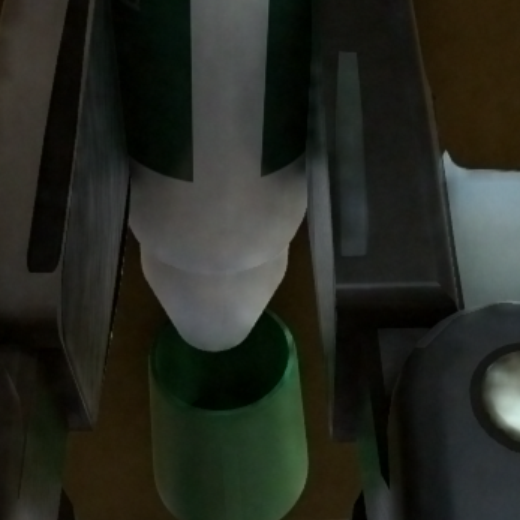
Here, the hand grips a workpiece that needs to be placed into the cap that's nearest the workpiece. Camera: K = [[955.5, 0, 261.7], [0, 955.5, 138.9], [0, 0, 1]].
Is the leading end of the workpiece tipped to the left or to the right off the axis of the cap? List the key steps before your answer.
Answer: Leading end at (214,320)
30 mm back along its center line: (215,97)
If it were straight, that would be at (195,97)
The difference has a component of 20.0 px to the right
At about 11.76 px/mm, that's 20.0 / 11.76 = 1.7 mm
Its back end leans asin(1.7 / 30) = 3° that way, so its leading end points to the left
Final answer: Left
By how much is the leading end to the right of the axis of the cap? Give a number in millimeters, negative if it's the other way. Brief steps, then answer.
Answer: Leading end at (214,320), cap at (222,352)
Gap along the axis ≈ 5.4 mm
Pushed straight in, it lands at (216,351)
Its miss has a component of 5.2 px to the left
Scale that way ≈ 9.16 px/mm
Offset = 5.2 / 9.16 = 0.6 mm
Final answer: -0.6
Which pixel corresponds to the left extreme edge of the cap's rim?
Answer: (154,358)
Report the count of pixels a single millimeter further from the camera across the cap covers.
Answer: 7.5
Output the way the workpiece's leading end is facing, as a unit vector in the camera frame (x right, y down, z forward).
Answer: [-0.04, 0.76, 0.65]
